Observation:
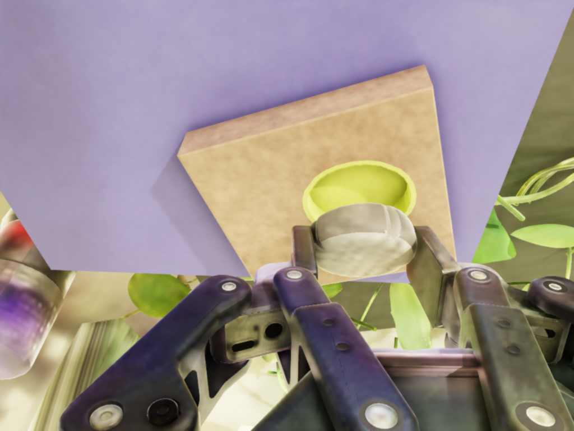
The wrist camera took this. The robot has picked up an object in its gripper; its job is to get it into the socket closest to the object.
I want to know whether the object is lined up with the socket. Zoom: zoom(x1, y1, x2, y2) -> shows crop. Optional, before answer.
zoom(260, 110, 430, 280)
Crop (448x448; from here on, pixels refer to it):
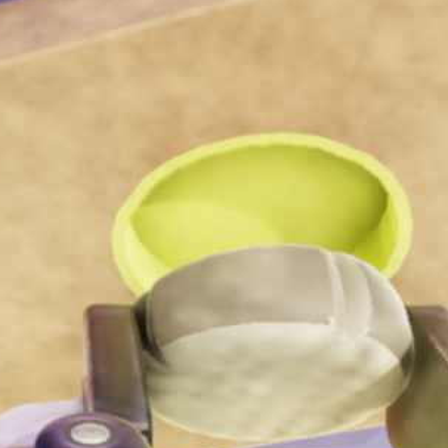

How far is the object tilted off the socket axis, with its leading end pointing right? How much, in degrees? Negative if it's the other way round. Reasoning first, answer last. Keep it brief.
Leading end at (258, 303)
10 mm back along its center line: (265, 361)
If it were straight, that would be at (262, 352)
The difference has a component of 1.5 px right
At about 7.14 px/mm, that's 1.5 / 7.14 = 0.2 mm
Its rear end leans asin(0.2 / 10) = 1° that way, so its leading end points left
So: -1

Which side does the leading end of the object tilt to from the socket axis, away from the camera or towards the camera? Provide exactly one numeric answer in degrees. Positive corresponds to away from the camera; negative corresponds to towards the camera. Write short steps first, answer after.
If it were straight, the object would be seen about 44° from end-on
It's seen about 56° from end-on
Its rear end leans 56 - 44 = 12° away from the camera, so its leading end points towards the camera
So: -12

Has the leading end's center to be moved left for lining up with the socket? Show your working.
Leading end at (258, 303), socket at (259, 241)
Gap along the axis ≈ 13.7 mm
Pushed straight in, it lands at (253, 242)
Its miss has a component of 6.3 px left
Scale that way ≈ 6.5 px/mm
Offset = 6.3 / 6.5 = 1.0 mm
So: no

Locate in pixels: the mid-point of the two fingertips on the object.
(257, 359)

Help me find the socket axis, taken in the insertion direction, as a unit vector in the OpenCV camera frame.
[0.06, -0.68, 0.73]

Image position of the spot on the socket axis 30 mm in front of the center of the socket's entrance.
(272, 385)

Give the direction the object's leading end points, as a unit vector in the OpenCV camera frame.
[0.00, -0.82, 0.58]

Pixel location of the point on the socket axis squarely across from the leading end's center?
(265, 302)
